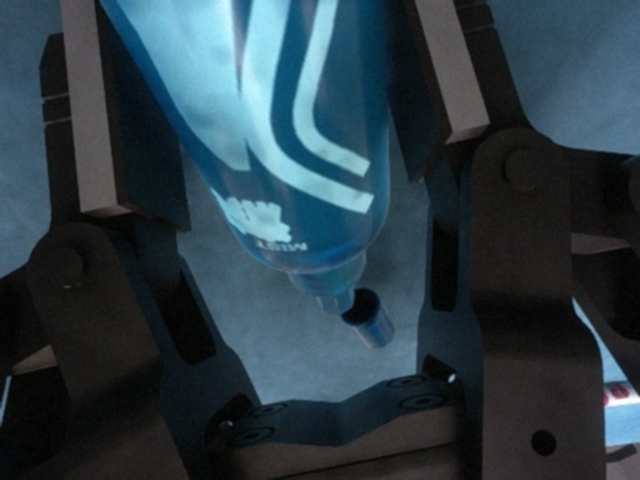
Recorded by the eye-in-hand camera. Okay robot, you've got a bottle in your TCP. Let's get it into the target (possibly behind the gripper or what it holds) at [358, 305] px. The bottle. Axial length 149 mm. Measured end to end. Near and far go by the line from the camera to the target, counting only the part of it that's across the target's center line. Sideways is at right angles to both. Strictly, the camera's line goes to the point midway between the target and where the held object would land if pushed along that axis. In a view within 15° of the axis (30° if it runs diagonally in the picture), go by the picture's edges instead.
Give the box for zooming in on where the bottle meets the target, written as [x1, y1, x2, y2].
[220, 190, 430, 400]
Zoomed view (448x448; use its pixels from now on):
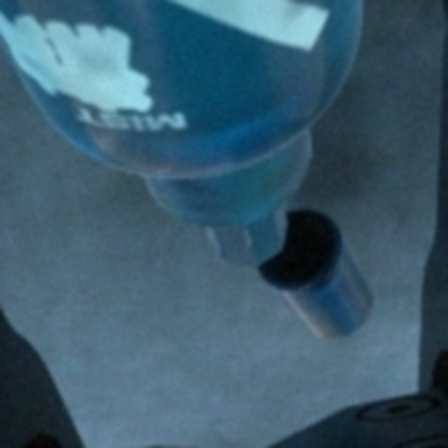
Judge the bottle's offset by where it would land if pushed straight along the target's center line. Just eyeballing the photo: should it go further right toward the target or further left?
It should go further right.
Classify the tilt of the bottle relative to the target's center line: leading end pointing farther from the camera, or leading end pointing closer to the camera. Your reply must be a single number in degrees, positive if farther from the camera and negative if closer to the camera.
10
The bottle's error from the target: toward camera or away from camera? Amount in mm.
Toward camera, 6.1 mm.
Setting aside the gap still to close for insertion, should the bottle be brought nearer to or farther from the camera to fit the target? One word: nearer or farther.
farther
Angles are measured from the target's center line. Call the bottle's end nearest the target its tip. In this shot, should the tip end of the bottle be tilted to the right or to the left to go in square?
It should be tilted to the right.
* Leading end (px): [248, 231]
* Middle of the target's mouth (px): [296, 246]
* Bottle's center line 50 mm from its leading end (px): [193, 38]
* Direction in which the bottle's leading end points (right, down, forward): [0.17, 0.60, 0.78]
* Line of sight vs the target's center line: 35°
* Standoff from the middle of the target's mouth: 20.4 mm
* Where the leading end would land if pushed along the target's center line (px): [289, 285]
